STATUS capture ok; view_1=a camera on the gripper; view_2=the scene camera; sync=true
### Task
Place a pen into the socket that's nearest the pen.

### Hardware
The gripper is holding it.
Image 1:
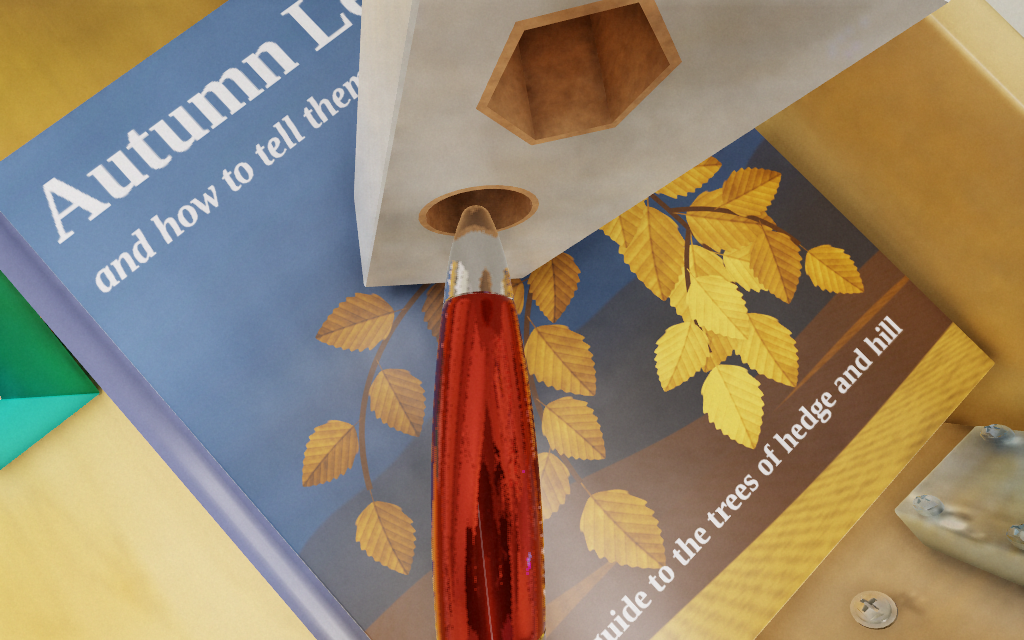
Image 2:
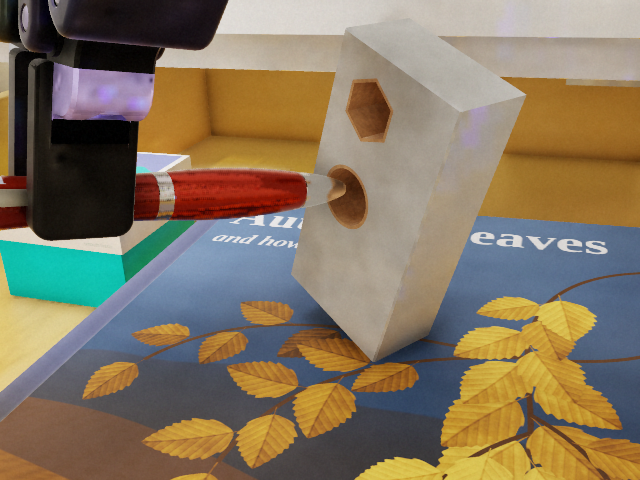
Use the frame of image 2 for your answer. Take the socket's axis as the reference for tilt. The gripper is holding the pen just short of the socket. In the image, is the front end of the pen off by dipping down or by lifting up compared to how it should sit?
down

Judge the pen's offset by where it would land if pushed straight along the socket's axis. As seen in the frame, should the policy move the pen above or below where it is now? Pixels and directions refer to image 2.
Below

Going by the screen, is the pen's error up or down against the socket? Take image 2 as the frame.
The error is up on the screen.

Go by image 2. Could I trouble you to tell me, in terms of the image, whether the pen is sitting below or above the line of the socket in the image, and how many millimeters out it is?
Above, 2.6 mm
